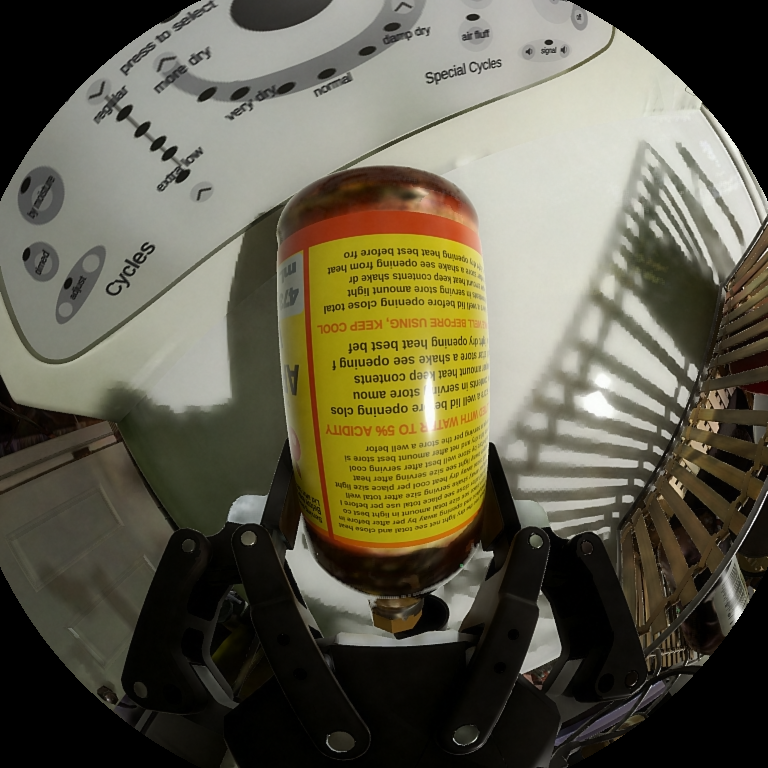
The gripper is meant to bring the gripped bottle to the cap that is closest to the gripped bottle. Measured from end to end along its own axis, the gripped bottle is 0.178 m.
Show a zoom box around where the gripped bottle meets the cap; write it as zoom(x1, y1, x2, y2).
zoom(250, 450, 500, 700)
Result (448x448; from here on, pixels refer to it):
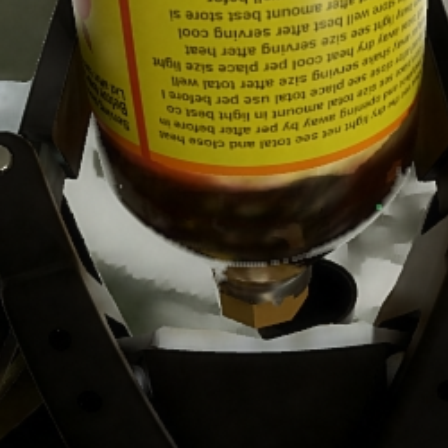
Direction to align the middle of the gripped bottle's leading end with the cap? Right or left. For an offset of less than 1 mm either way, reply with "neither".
right
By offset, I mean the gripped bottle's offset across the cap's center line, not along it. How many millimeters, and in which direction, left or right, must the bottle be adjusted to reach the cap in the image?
13 mm, right
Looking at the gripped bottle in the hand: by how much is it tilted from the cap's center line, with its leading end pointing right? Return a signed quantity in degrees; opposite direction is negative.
-1
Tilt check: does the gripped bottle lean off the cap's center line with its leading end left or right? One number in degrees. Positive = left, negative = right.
1
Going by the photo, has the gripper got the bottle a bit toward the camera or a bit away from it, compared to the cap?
A bit toward the camera, 5 mm.
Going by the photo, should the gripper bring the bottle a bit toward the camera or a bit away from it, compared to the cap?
A bit away from the camera, 5 mm.
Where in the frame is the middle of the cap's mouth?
(304, 292)
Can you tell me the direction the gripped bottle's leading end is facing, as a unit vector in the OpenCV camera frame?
[0.05, 0.99, 0.13]
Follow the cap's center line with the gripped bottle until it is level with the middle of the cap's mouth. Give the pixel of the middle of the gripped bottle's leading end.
(261, 307)
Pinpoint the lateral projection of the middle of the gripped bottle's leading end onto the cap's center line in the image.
(304, 280)
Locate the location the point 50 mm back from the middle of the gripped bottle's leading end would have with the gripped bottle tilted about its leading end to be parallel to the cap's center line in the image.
(249, 167)
